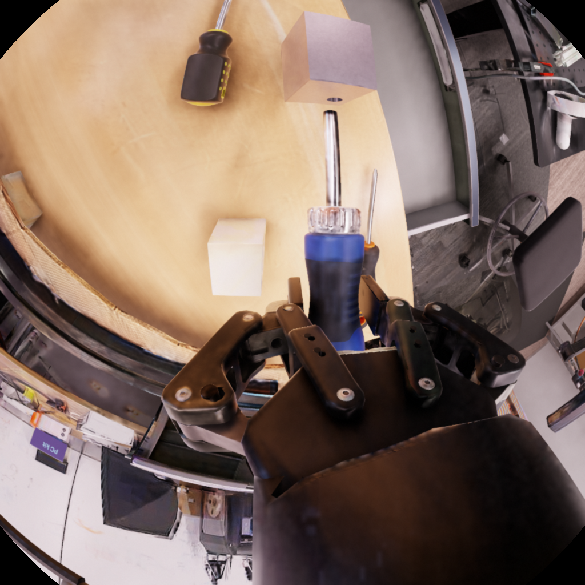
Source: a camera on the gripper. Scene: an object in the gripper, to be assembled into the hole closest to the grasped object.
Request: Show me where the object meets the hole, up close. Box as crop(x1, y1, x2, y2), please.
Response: crop(280, 80, 380, 180)
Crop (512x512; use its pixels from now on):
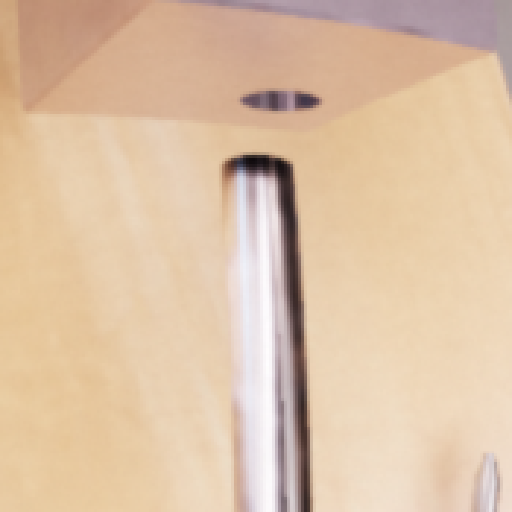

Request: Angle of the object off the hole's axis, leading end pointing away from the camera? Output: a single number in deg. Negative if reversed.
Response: 11

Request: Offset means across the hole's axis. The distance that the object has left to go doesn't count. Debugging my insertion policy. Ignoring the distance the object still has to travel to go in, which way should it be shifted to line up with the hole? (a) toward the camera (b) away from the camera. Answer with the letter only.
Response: b

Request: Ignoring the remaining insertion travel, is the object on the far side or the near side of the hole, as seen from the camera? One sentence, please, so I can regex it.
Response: It is on the near side.
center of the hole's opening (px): (280, 101)
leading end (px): (257, 167)
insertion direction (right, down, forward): [-0.05, -0.90, -0.44]
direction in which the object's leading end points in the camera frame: [-0.02, -0.96, -0.27]
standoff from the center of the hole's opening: 8.8 mm
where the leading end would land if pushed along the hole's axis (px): (253, 96)
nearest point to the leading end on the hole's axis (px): (285, 170)
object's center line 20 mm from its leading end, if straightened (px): (265, 334)
